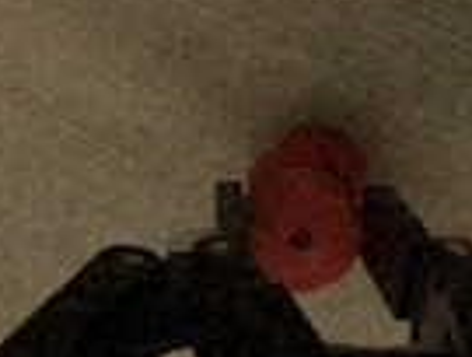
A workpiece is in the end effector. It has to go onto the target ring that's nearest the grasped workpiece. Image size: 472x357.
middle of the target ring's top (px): [299, 196]
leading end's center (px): [294, 225]
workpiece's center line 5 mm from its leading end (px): [297, 231]
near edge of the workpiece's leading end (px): [313, 169]
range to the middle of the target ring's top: 19.5 cm
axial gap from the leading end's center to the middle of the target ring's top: 1.79 cm
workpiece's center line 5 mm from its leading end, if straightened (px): [290, 234]
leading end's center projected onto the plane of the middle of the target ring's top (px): [309, 195]
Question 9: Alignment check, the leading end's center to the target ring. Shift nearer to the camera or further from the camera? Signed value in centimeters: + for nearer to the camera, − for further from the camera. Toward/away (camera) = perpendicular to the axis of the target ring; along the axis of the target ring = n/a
-0.21
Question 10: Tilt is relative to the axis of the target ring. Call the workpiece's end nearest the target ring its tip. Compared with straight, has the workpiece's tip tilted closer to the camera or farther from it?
Farther from the camera.
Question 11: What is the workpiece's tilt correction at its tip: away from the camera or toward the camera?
The tip needs 21.6° toward the camera.
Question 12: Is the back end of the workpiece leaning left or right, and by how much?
Right, 18.4°
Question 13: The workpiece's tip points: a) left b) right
a
